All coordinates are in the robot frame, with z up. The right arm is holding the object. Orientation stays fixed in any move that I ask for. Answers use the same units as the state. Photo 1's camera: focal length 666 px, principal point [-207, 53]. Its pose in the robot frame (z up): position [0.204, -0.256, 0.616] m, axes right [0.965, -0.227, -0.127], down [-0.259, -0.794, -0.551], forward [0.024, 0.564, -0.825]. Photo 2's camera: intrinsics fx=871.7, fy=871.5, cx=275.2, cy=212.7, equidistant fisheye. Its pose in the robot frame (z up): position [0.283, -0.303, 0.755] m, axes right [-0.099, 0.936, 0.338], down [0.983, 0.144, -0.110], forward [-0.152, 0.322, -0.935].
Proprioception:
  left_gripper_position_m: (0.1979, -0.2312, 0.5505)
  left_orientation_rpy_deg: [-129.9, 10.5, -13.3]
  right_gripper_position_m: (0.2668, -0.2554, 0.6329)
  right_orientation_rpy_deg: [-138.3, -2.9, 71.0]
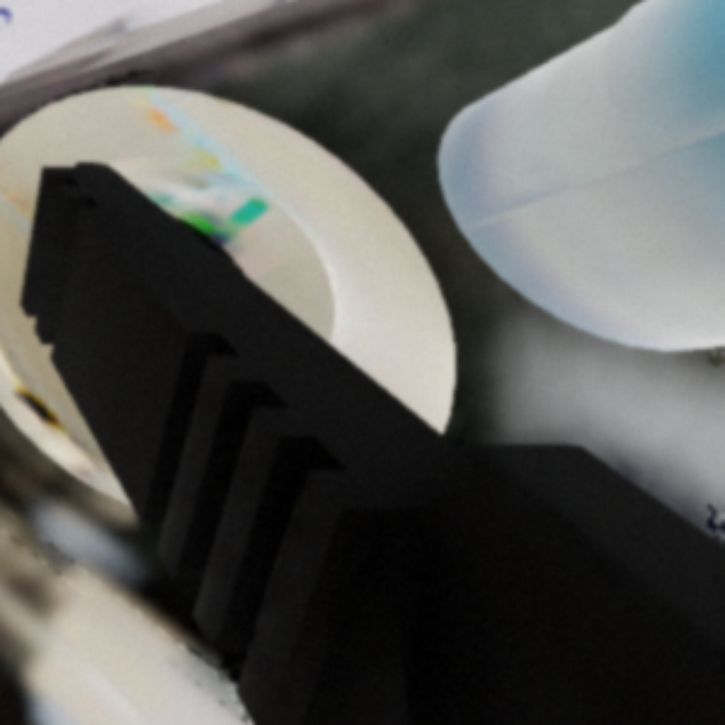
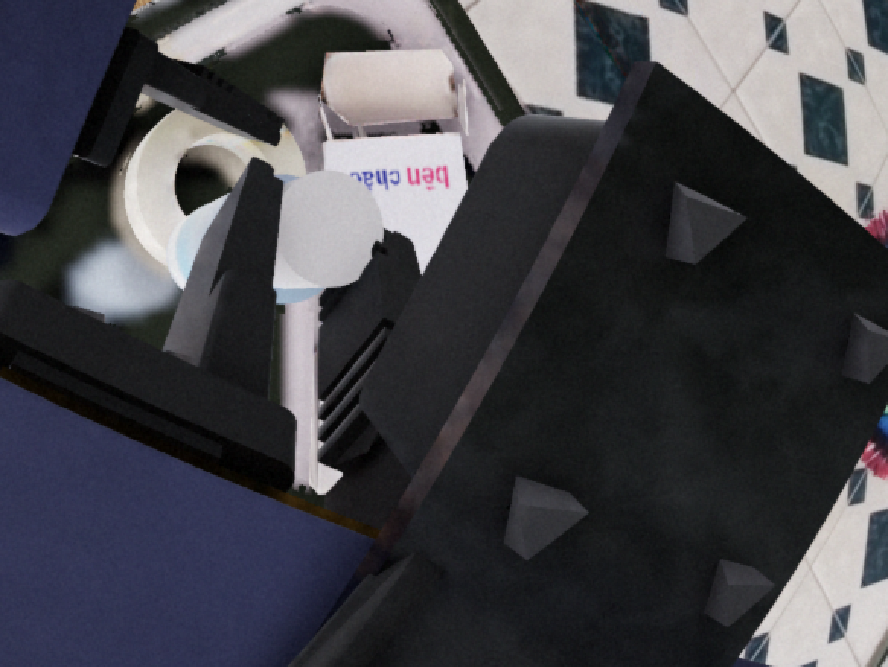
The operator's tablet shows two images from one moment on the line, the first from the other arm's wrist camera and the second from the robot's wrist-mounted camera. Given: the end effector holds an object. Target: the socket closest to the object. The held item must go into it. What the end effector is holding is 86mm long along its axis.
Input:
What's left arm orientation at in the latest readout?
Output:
[-129.9, 10.5, -13.3]

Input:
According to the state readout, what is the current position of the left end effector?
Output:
(0.1979, -0.2312, 0.5505)

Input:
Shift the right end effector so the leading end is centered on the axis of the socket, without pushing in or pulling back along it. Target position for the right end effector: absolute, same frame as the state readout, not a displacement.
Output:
(0.2451, -0.2482, 0.6329)
